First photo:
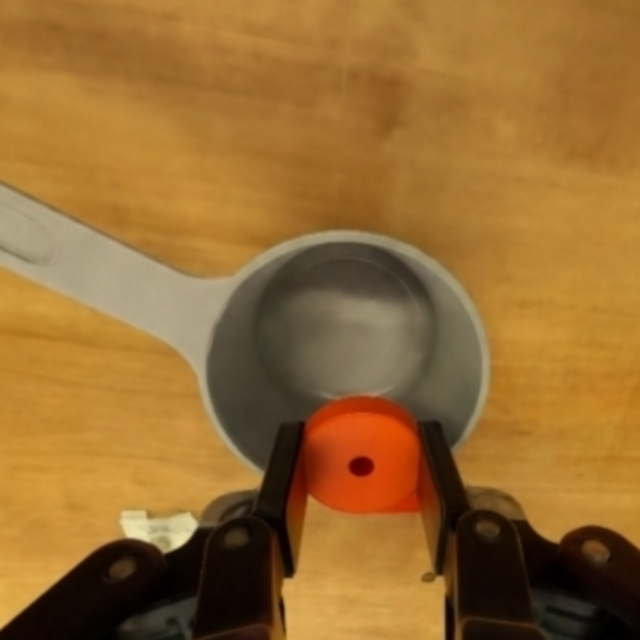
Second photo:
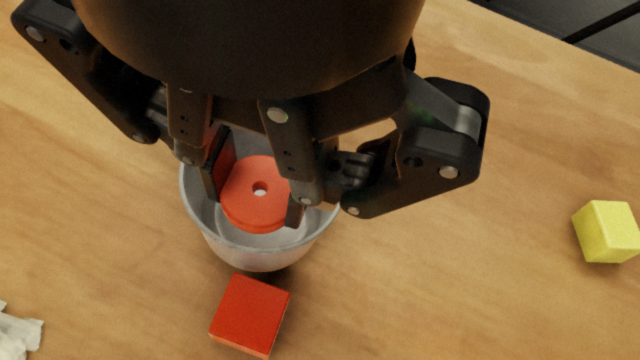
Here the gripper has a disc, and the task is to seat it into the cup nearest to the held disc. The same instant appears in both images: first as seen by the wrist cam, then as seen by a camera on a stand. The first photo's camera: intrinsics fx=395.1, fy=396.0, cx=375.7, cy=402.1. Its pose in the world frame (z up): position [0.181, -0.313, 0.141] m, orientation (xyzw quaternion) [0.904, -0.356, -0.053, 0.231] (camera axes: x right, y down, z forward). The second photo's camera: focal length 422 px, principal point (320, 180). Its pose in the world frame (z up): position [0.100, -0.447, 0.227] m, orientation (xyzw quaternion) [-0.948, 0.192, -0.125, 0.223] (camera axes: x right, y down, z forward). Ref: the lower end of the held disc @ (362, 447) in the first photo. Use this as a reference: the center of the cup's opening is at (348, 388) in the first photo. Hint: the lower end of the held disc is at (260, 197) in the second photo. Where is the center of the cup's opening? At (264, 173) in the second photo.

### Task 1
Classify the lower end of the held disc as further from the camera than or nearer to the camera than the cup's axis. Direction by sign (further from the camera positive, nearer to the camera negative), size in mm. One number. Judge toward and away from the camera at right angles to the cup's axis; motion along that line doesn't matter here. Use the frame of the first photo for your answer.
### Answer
17.1
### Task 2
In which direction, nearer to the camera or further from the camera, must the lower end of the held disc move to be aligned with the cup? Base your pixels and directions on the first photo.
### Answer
nearer
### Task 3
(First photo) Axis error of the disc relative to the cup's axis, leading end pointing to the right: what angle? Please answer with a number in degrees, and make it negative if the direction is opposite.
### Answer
1.5
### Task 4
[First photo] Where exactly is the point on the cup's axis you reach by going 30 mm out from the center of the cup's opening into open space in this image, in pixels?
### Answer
(348, 443)
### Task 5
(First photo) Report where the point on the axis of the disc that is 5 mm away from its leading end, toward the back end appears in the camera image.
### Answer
(362, 457)
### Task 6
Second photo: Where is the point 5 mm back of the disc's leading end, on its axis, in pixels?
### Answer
(260, 193)
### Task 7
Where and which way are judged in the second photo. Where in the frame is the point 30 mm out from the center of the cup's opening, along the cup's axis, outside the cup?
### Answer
(267, 141)
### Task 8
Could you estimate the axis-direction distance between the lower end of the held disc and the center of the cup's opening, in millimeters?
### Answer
6.1
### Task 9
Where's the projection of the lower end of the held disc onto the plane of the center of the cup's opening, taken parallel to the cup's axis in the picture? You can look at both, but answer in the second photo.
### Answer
(259, 203)
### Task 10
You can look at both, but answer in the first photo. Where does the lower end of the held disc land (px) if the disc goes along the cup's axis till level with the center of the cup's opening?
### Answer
(361, 436)
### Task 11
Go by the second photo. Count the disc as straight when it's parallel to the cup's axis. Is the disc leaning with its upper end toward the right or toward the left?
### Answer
Its upper end is leaning toward the left.
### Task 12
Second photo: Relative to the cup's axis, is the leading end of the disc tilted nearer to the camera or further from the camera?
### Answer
further
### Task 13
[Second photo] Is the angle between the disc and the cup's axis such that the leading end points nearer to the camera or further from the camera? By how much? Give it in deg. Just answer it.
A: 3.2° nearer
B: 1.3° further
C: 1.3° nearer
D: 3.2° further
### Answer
D
